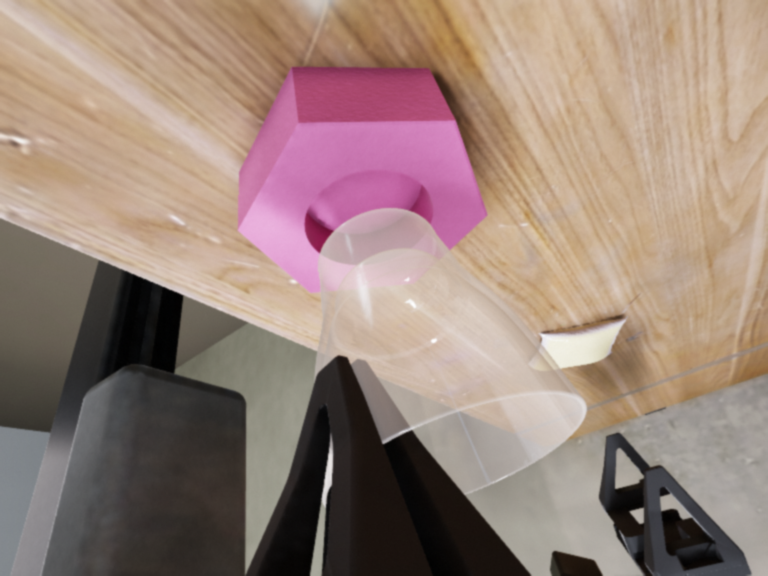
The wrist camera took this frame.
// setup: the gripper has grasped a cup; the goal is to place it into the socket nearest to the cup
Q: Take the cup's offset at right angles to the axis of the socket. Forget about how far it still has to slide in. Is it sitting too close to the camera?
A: No

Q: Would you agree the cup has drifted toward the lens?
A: No

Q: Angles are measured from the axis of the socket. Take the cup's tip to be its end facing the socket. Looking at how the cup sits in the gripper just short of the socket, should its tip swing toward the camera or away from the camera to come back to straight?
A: Its tip should swing 4° toward the camera.

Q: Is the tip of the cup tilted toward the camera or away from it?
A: away

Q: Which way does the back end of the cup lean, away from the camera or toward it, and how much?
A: Toward the camera, 4 degrees.

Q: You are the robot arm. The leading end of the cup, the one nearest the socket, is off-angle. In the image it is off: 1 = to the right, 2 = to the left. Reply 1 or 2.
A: 2
